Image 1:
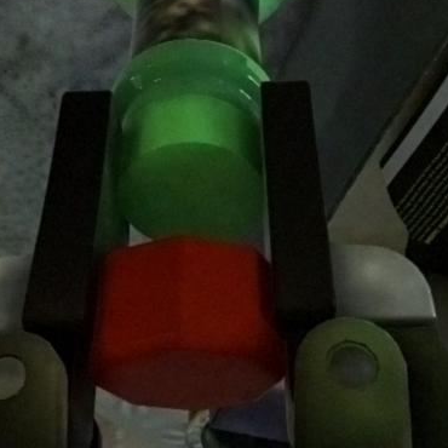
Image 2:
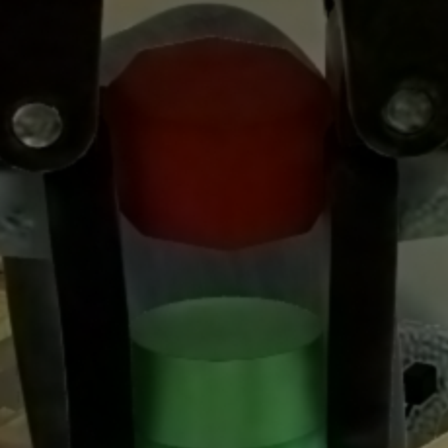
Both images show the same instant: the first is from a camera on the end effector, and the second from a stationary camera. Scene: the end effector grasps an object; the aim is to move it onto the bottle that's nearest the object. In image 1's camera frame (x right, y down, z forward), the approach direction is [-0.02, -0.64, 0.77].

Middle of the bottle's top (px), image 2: (226, 326)
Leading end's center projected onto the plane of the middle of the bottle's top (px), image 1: (191, 200)
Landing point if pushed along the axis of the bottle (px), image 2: (225, 327)
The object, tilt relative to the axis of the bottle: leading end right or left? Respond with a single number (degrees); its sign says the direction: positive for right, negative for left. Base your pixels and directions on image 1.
-1
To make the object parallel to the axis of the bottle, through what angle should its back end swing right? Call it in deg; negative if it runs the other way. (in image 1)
-1
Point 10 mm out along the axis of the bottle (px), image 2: (223, 240)
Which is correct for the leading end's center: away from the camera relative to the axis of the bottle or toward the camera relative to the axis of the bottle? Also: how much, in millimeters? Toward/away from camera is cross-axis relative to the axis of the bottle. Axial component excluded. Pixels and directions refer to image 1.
0 mm
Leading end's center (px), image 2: (221, 193)
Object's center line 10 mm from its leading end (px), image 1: (188, 355)
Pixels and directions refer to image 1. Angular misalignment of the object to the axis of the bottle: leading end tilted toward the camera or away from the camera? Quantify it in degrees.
Toward, 14 degrees
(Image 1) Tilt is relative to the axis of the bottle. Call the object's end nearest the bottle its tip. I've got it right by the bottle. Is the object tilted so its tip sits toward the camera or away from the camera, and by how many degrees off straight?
Tip toward the camera, 14°
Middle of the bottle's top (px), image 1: (192, 199)
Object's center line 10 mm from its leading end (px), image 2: (219, 110)
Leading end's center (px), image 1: (188, 281)
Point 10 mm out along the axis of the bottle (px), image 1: (190, 249)
